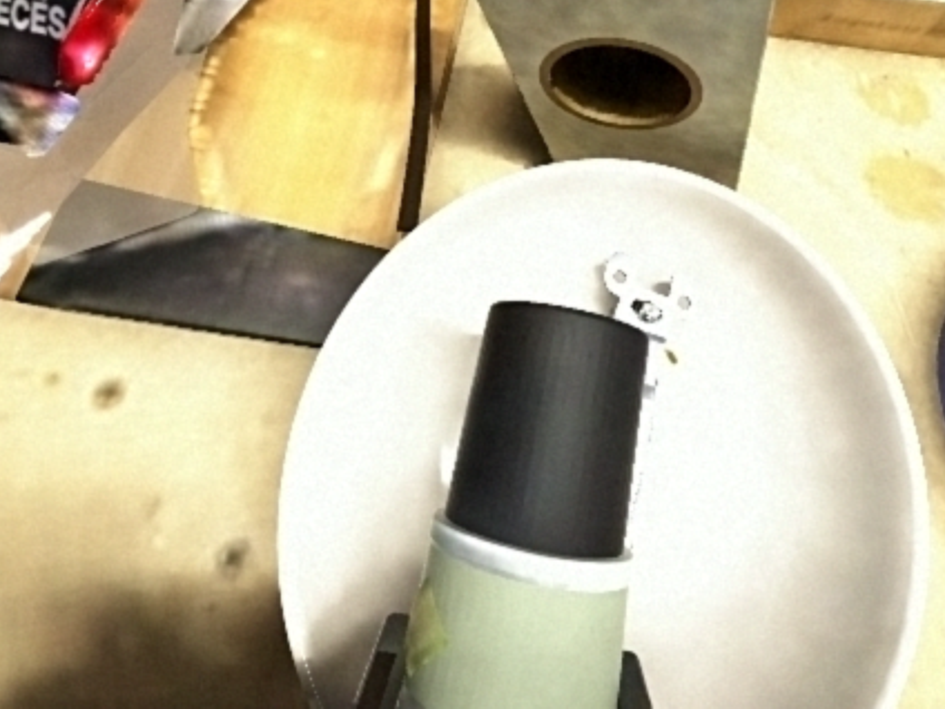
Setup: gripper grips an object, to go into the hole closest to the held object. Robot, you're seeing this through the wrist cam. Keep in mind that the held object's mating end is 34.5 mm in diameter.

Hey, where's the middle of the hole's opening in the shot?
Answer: (619, 89)
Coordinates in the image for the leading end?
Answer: (569, 316)
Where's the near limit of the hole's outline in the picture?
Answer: (626, 46)
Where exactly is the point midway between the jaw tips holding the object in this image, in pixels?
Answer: (503, 682)
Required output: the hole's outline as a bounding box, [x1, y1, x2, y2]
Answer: [549, 45, 691, 124]
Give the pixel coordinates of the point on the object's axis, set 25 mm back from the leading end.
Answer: (547, 446)
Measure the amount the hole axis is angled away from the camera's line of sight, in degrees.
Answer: 58.5 degrees
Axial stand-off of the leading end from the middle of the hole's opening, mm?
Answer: 56.5 mm
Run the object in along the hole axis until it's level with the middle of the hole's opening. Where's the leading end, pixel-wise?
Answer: (609, 87)
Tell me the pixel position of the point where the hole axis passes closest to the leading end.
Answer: (580, 318)
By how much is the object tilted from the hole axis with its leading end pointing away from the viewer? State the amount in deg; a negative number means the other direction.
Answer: -2.3
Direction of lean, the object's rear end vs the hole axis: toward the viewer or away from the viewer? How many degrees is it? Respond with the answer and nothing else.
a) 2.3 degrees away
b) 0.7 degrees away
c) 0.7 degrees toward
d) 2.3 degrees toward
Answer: a
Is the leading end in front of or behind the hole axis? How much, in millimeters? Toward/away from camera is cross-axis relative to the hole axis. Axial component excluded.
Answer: In front, 0.4 mm
